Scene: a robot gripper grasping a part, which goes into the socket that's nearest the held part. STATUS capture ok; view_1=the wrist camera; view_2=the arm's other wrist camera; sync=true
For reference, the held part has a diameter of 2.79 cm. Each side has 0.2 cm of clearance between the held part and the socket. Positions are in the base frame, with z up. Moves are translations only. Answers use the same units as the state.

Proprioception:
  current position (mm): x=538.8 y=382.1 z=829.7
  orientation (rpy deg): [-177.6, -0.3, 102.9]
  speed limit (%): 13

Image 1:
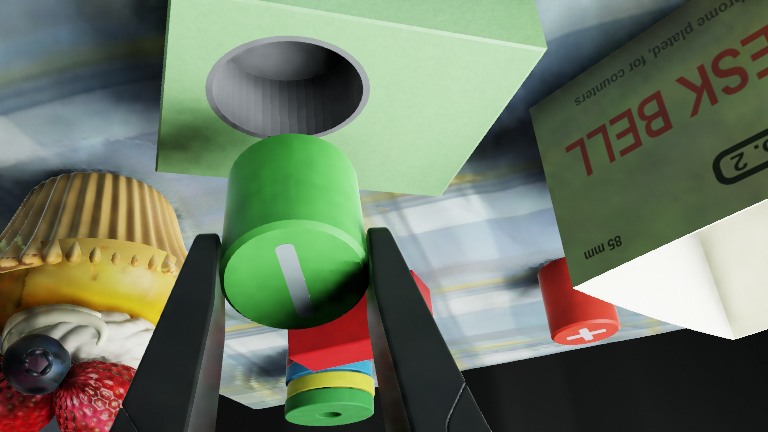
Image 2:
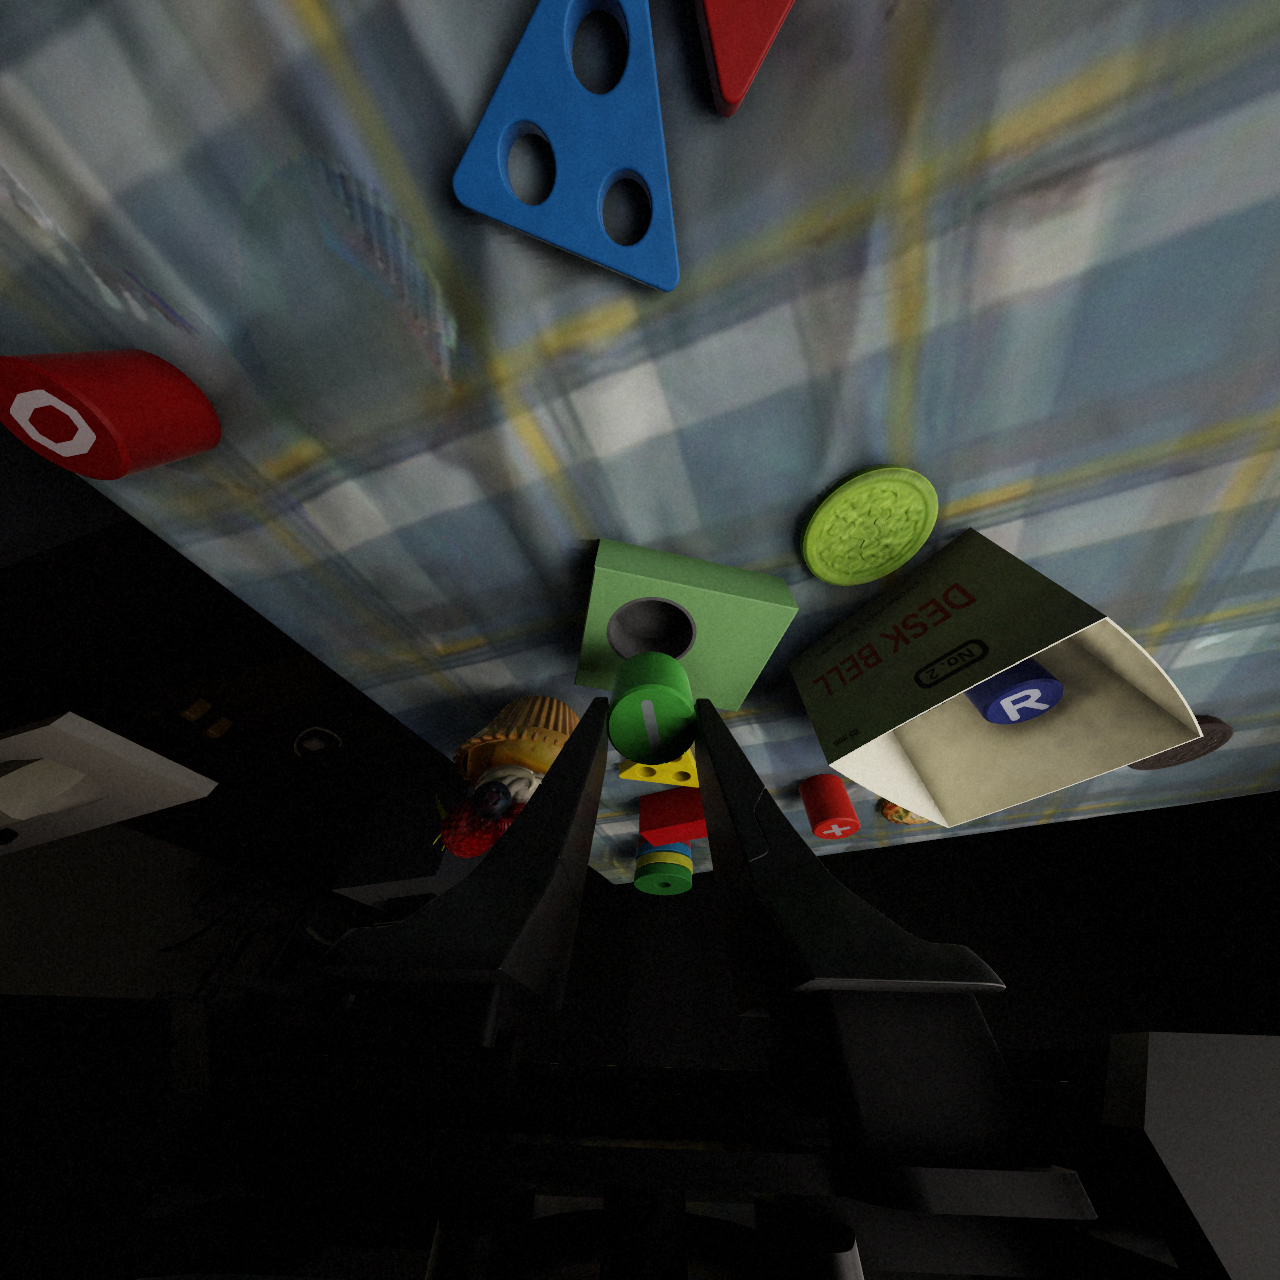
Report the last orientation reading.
[-177.6, -0.3, 102.9]
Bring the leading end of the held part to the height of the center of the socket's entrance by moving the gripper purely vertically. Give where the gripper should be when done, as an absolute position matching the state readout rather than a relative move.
x=538.8 y=382.1 z=813.8
